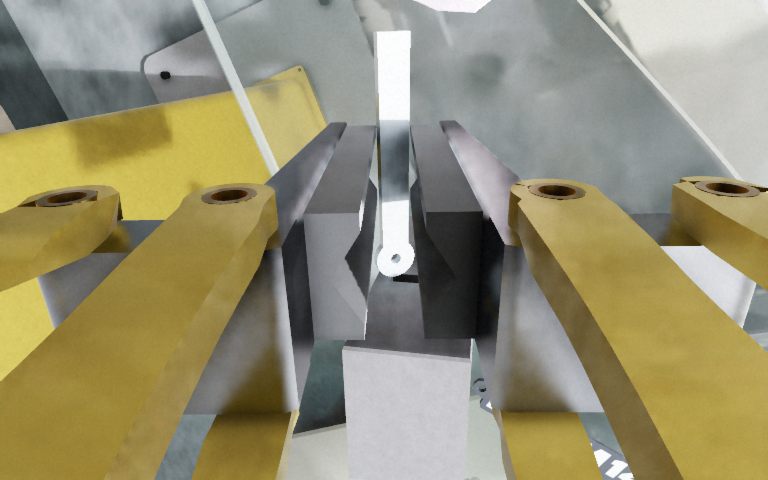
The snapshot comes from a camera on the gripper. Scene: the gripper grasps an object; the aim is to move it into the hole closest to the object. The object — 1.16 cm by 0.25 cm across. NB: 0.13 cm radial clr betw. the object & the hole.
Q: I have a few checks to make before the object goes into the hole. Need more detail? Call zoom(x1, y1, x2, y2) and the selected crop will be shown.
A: zoom(310, 130, 520, 340)
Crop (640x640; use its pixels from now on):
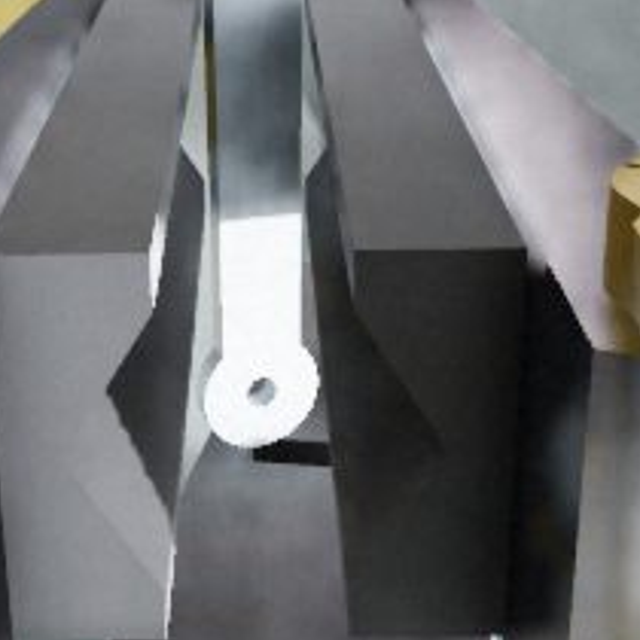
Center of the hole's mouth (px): (321,454)
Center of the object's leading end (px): (257,439)
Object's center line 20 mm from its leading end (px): (255,249)
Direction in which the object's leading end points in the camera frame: [0.02, 0.90, 0.44]
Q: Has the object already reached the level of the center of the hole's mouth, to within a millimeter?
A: Yes
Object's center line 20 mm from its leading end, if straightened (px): (255,243)
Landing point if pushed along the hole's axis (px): (257,440)
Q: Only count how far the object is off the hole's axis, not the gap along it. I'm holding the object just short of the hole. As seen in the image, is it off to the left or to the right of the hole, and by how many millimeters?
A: To the left, 6.2 mm
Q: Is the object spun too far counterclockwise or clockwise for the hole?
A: Counterclockwise
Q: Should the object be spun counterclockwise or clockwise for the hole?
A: Clockwise
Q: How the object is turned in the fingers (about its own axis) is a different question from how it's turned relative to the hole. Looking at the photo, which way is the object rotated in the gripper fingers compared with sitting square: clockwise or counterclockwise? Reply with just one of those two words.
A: counterclockwise
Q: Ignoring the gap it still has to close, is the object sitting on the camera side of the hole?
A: No
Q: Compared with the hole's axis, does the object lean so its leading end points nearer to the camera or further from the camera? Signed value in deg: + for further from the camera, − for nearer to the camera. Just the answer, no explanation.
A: +4
